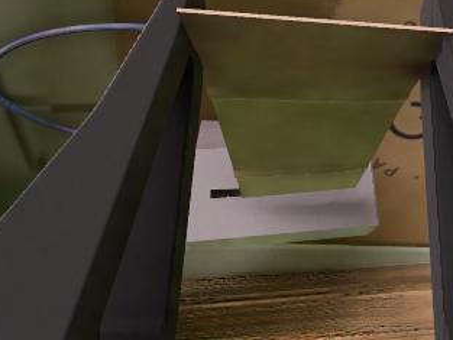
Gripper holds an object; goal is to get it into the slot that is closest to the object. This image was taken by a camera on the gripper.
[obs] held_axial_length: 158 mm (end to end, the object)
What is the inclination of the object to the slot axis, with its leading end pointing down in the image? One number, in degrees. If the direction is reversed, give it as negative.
-1

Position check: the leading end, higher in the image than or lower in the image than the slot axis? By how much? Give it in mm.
3.8 mm lower

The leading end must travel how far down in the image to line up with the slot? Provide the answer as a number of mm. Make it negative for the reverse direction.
-3.8

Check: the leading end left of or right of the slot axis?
right

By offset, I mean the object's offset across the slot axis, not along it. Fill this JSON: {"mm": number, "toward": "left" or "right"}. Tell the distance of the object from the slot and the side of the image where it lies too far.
{"mm": 12.2, "toward": "right"}

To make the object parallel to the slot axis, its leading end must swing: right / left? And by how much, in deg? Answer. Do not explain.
4° left

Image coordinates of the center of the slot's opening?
(267, 189)

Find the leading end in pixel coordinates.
(299, 192)

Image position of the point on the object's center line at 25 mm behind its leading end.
(300, 179)

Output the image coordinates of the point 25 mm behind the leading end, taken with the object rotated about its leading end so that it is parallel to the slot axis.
(305, 178)

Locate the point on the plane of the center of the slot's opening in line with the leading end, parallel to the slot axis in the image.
(296, 200)

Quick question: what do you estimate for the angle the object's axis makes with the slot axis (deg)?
4
